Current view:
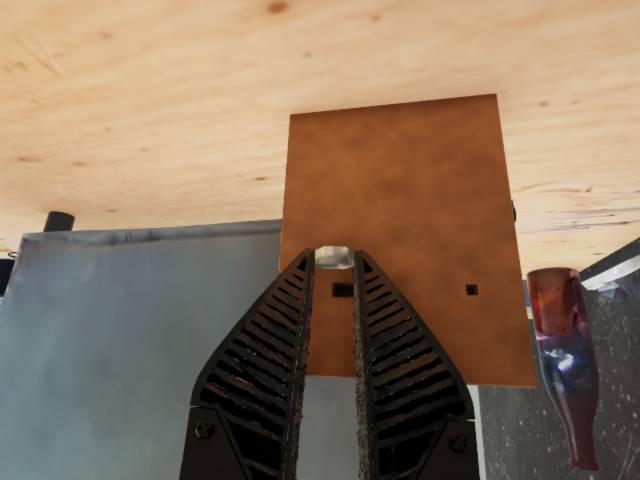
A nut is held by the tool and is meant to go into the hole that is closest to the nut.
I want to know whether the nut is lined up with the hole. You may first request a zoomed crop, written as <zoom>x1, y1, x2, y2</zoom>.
<zoom>290, 240, 390, 340</zoom>
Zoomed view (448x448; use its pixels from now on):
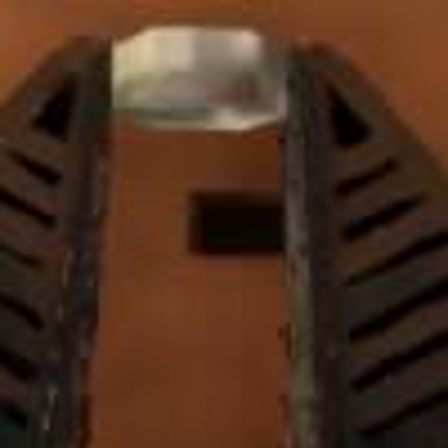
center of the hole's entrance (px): (258, 222)
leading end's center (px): (198, 97)
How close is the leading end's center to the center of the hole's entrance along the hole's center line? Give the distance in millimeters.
Unclear when looking along the axis: roughly 25 to 41 mm. A look from the side would settle it.
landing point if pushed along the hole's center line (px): (256, 186)
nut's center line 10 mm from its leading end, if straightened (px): (175, 63)
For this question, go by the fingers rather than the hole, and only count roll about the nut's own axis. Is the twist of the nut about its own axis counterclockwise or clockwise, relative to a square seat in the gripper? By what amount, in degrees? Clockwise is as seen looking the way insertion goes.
counterclockwise, 1°
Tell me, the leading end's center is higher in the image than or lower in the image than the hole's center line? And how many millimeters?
higher, 4 mm
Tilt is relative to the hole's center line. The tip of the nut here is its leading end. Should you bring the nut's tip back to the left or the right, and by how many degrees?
The right, 11°
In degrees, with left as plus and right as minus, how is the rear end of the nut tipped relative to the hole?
-11°
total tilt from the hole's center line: 11°
